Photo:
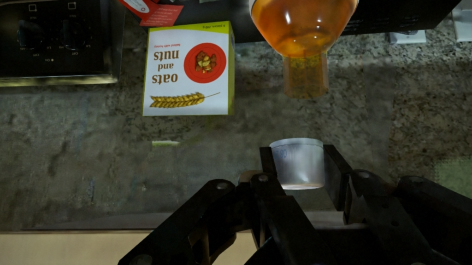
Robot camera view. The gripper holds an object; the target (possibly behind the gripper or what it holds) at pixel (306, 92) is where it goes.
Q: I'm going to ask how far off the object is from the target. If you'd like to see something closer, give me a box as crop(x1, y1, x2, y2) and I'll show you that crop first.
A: crop(210, 50, 370, 210)
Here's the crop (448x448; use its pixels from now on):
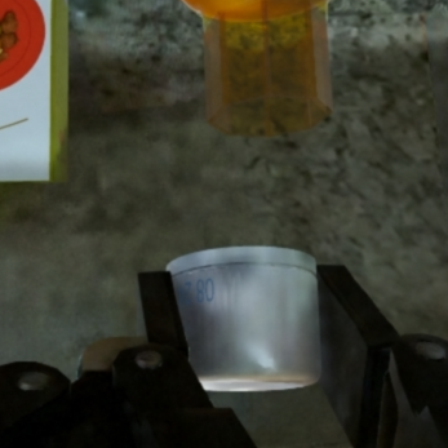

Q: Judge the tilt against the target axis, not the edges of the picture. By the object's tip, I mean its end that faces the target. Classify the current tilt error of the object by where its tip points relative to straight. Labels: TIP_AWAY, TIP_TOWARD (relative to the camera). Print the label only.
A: TIP_AWAY

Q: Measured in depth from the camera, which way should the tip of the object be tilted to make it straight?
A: Toward the camera

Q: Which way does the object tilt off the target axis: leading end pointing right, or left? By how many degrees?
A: 0°

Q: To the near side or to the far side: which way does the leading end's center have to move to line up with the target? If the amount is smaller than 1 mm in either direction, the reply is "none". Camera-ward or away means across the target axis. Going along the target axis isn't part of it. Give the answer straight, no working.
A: near side

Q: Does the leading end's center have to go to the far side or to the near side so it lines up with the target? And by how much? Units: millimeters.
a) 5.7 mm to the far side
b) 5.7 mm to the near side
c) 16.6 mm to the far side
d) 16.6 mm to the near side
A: b
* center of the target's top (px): x=268, y=118
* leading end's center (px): x=239, y=266
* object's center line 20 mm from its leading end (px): x=244, y=362
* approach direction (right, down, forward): [-0.01, -0.97, 0.22]
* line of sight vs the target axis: 70°
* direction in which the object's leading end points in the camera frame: [0.01, -0.95, 0.30]
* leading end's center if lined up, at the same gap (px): x=279, y=259
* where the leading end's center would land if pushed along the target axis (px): x=231, y=130
